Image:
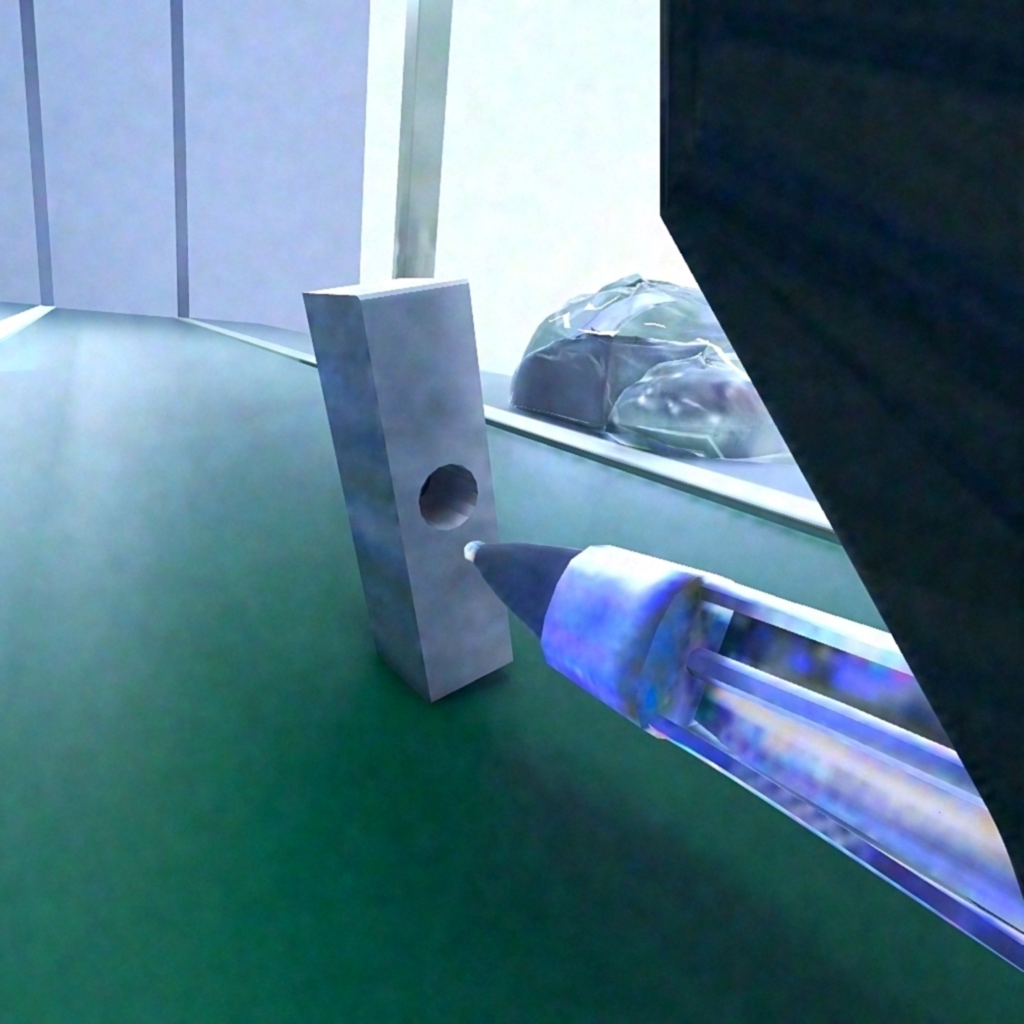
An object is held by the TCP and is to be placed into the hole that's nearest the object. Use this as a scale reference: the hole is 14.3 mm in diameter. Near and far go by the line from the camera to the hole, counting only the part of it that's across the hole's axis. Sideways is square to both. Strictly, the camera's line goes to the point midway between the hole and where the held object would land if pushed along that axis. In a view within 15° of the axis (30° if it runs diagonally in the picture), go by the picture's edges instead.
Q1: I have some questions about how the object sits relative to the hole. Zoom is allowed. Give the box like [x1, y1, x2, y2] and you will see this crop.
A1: [330, 320, 720, 710]
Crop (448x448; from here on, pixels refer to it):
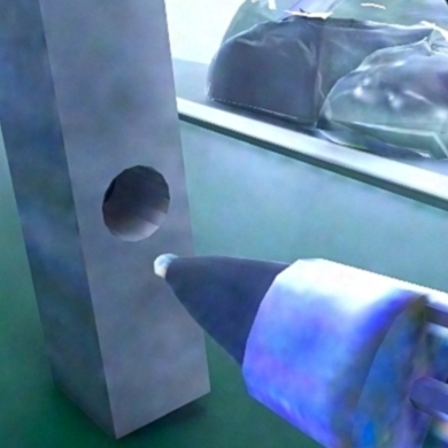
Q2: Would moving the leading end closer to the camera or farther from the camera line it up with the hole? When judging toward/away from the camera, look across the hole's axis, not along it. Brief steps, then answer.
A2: Leading end at (160, 263), hole at (136, 203)
Gap along the axis ≈ 20.3 mm
Pushed straight in, it lands at (99, 229)
Its miss has a component of 21.5 px closer to the camera
Scale that way ≈ 4.59 px/mm
Offset = 21.5 / 4.59 = 4.7 mm
Answer: Farther
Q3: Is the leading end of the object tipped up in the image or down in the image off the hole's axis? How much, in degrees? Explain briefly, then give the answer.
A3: Leading end at (160, 263)
50 mm back along its center line: (410, 385)
If it were straight, that would be at (400, 397)
The difference has a component of 14.9 px up in the image
At about 8.88 px/mm, that's 14.9 / 8.88 = 1.7 mm
Its back end leans asin(1.7 / 50) = 2° that way, so its leading end points down in the image
Answer: 2° down
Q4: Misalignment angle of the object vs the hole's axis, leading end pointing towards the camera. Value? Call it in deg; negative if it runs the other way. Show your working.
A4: Leading end at (160, 263)
50 mm back along its center line: (410, 385)
If it were straight, that would be at (400, 397)
The difference has a component of 4.1 px farther from the camera
At about 5.03 px/mm, that's 4.1 / 5.03 = 0.8 mm
Its back end leans asin(0.8 / 50) = 1° that way, so its leading end points closer to the camera
Answer: 1
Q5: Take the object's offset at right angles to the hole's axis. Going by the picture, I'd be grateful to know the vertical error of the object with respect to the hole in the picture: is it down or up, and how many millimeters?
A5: Down, 7.3 mm
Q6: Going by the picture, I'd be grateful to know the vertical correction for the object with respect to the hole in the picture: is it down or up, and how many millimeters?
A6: Up, 7.3 mm
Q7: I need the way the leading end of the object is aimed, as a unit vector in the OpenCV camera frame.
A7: [-0.61, -0.23, 0.76]
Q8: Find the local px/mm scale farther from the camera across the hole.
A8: 4.5
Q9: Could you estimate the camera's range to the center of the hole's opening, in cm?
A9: 14.8 cm
